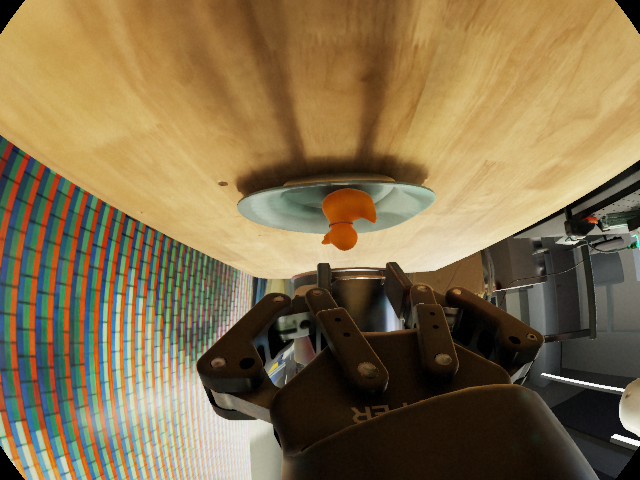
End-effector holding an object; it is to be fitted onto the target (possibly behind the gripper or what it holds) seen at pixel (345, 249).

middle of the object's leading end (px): (347, 278)
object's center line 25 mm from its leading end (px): (348, 307)
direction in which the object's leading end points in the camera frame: [-0.02, -0.95, 0.31]
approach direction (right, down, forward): [-0.03, -0.96, 0.26]
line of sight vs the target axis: 77°
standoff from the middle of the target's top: 2.57 cm
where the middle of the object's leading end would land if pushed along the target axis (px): (345, 249)
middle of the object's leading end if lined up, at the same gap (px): (346, 278)
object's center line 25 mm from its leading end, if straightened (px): (348, 307)
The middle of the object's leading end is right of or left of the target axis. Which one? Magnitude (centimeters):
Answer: right, 0.07 cm
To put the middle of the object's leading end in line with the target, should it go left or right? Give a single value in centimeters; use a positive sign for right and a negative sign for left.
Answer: -0.07
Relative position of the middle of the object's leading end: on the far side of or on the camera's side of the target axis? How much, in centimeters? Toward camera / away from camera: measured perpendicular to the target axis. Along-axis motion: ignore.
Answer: Unclear from this view: somewhere between 1.20 cm to the camera's side and 0.40 cm to the far side. I'd look again from closer, or from another side.
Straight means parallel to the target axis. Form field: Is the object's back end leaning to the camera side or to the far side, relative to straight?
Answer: The back end leans 3° to the camera side.
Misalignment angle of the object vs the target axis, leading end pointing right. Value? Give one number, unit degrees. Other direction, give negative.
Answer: 1
